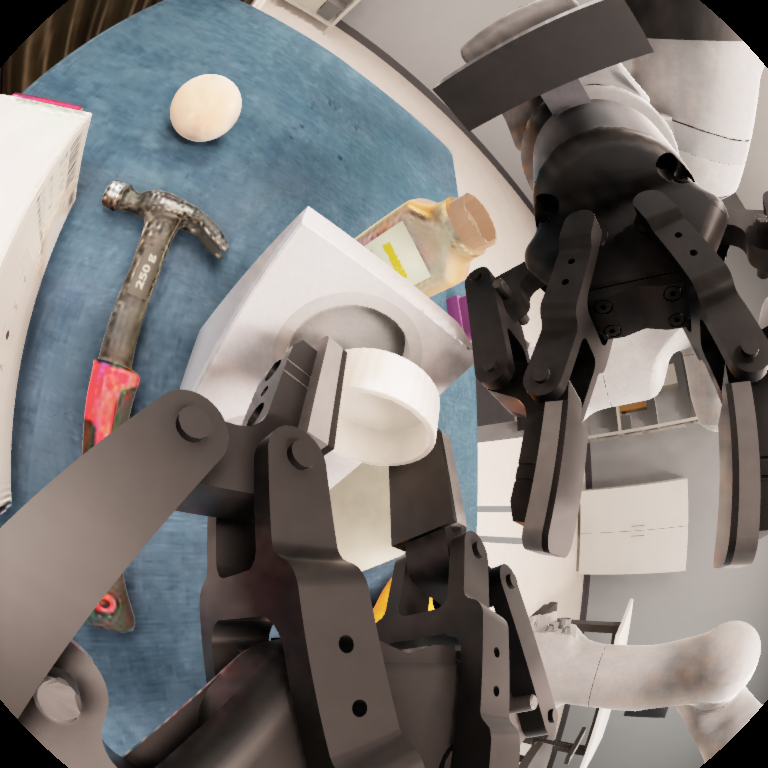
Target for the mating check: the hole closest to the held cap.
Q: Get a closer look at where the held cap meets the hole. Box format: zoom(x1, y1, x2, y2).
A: zoom(200, 220, 530, 550)
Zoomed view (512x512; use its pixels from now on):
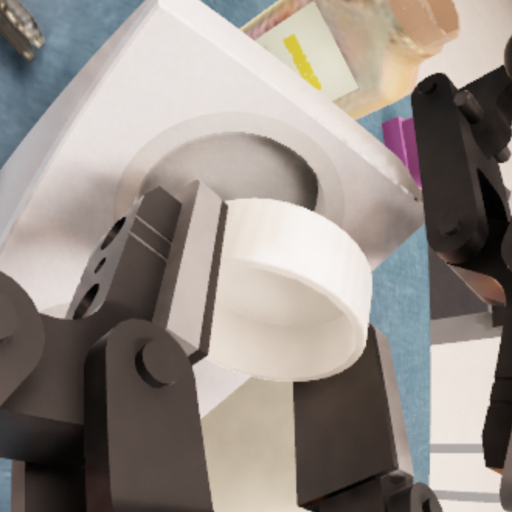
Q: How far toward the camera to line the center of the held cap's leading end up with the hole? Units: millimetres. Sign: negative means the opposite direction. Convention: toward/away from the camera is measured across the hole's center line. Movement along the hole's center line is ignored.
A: 1.6
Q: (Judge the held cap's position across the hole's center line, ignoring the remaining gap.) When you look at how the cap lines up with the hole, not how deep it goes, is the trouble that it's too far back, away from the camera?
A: Yes
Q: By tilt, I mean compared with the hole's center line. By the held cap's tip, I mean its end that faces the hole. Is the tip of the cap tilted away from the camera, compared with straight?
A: No
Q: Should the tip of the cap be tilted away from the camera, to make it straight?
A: Yes
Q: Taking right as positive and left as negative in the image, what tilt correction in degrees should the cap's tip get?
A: -20.2°
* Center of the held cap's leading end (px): (275, 267)
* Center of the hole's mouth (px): (230, 220)
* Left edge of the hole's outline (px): (135, 235)
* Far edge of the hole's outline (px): (242, 291)
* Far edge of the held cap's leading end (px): (285, 323)
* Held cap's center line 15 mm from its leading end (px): (258, 327)
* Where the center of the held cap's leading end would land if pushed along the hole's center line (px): (266, 221)
